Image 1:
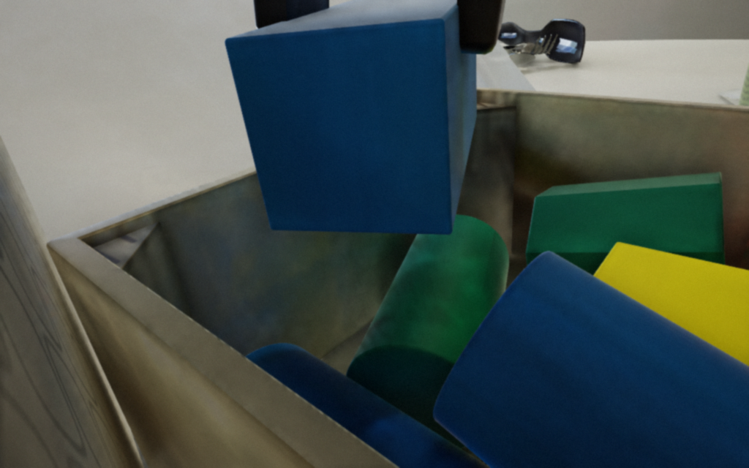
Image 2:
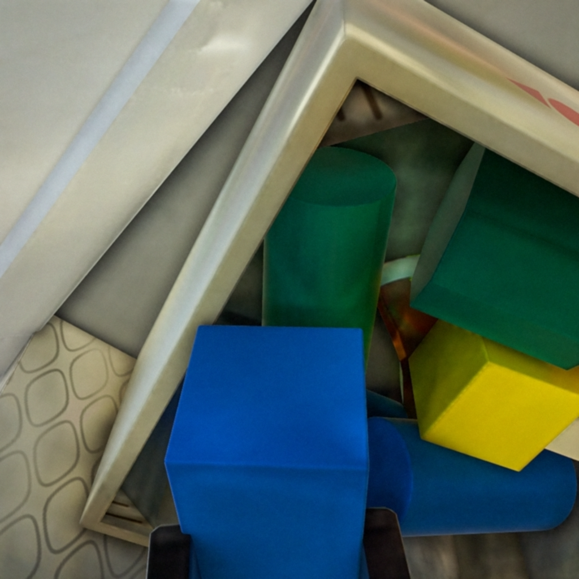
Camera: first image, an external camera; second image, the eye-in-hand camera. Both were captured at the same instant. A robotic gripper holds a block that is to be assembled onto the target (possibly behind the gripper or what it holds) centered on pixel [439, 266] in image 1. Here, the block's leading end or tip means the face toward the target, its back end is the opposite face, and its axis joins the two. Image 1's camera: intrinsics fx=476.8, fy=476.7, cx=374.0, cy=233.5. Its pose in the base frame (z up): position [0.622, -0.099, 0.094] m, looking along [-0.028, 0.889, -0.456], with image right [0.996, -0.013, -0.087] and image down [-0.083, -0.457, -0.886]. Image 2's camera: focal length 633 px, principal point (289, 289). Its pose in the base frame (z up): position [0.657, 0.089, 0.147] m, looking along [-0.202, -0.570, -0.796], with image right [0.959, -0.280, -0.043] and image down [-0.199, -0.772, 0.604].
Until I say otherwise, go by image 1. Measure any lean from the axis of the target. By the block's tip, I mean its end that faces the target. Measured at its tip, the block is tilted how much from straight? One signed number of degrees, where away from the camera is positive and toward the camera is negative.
+1.9°
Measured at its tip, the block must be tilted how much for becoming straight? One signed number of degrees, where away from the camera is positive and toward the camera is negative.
-1.9°
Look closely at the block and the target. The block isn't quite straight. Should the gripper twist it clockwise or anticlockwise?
clockwise
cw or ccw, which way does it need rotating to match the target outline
cw
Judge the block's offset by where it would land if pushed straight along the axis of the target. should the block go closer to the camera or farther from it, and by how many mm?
farther from the camera, 5.4 mm
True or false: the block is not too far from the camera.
True
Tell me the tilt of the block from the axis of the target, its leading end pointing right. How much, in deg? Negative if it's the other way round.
1.2
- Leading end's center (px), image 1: (395, 162)
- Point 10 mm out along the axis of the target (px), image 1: (437, 228)
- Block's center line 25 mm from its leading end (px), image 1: (382, 30)
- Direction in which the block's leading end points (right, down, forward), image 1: [0.11, 0.87, 0.48]
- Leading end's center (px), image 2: (284, 431)
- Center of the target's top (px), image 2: (321, 317)
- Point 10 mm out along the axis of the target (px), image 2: (321, 345)
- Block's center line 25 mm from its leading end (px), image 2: (275, 546)
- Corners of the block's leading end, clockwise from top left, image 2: (197, 323), (363, 326), (351, 512), (226, 508)
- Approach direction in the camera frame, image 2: [0.04, -0.60, 0.80]
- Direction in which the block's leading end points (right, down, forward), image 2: [0.06, -0.63, 0.77]
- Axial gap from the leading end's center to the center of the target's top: 28.4 mm
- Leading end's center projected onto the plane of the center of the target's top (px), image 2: (290, 338)
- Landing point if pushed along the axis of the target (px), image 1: (403, 279)
